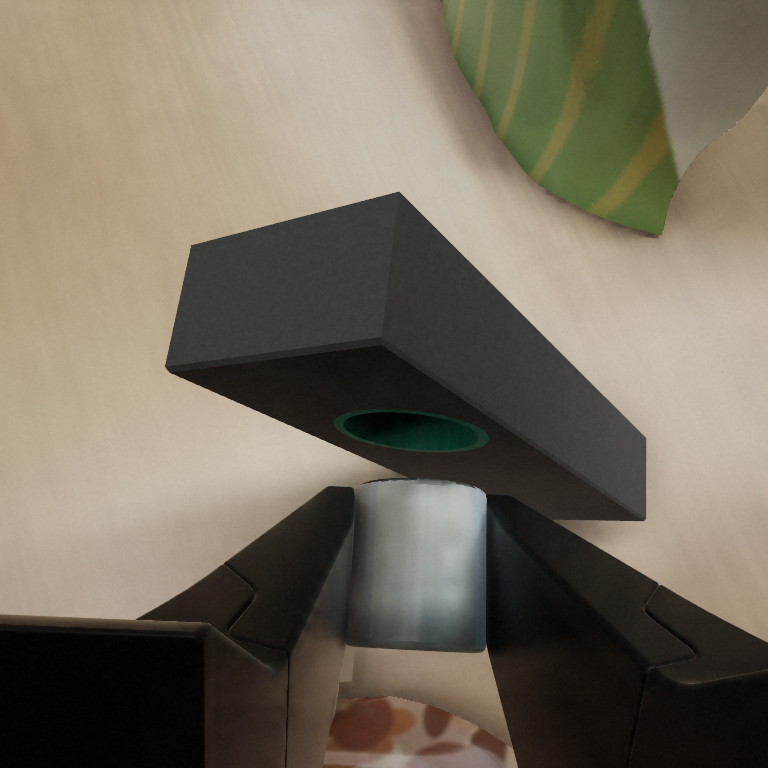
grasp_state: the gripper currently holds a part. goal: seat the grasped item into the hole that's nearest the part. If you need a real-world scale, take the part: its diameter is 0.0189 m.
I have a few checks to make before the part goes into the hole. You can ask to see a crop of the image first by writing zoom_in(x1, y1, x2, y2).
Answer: zoom_in(280, 330, 620, 670)
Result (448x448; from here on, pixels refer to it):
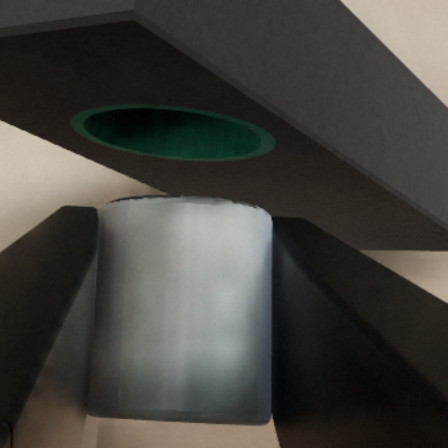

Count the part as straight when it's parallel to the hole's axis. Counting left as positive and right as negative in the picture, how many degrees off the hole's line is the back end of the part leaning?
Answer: -4°

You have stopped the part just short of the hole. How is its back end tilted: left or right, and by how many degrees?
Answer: Right, 4°

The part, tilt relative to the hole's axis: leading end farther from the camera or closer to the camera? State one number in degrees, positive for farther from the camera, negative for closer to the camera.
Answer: 0

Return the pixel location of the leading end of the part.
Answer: (184, 211)

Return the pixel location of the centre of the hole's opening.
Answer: (172, 135)

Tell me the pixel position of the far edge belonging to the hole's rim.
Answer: (171, 156)

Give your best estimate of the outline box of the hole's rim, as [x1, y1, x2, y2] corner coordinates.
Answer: [83, 108, 262, 158]

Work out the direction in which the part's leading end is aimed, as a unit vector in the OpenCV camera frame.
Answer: [0.05, -0.95, 0.32]

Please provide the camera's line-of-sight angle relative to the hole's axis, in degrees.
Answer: 75

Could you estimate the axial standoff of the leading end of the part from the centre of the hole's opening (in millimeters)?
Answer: 8.3

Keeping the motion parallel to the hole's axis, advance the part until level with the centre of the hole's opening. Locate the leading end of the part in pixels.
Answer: (191, 137)

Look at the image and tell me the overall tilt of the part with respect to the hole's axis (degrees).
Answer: 4
